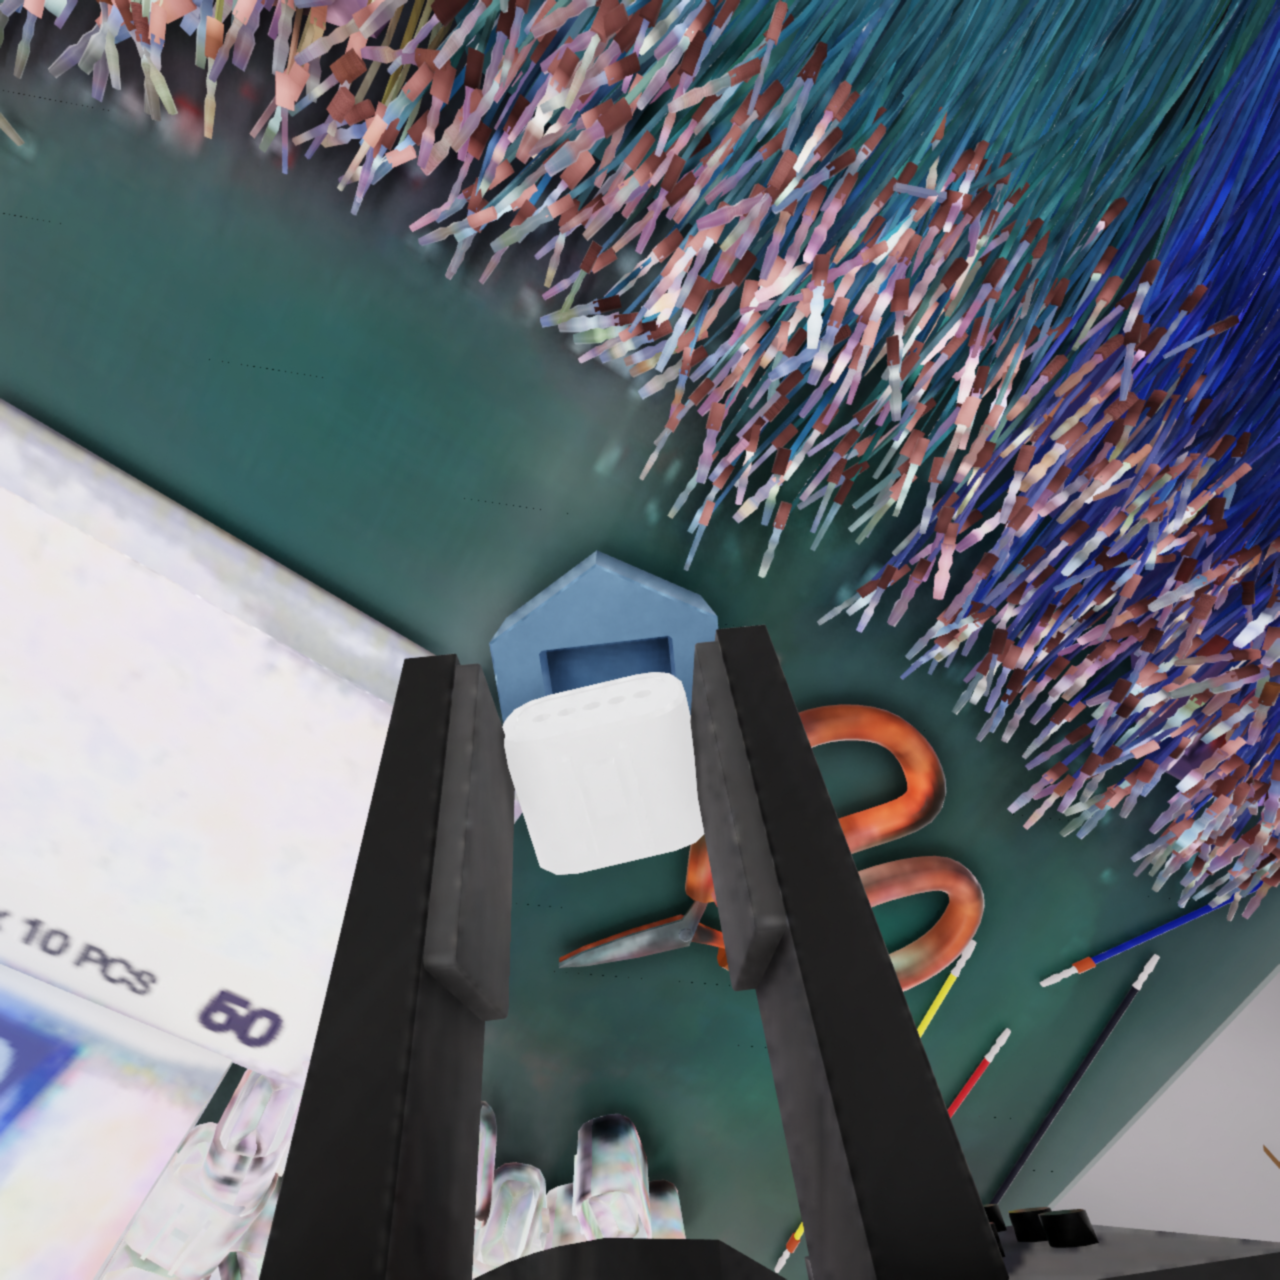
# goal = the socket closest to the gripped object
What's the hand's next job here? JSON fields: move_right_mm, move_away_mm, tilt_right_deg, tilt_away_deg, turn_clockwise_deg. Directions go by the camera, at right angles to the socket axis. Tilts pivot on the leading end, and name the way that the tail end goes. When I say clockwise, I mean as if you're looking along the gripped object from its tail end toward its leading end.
{"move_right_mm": 1.0, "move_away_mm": 2.3, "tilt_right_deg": 0, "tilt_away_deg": -1, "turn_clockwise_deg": 7}

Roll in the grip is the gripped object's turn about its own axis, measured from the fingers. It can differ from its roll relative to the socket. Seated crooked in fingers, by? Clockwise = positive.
-8°
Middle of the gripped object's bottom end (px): [607, 742]
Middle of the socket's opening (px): [611, 692]
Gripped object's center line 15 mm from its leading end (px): [608, 784]
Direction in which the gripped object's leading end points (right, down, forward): [-0.06, -0.27, 0.96]
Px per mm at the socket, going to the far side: 4.1
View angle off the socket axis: 20 degrees
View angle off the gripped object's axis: 25 degrees
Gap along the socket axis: 33 mm
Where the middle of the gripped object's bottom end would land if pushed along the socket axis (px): [607, 683]
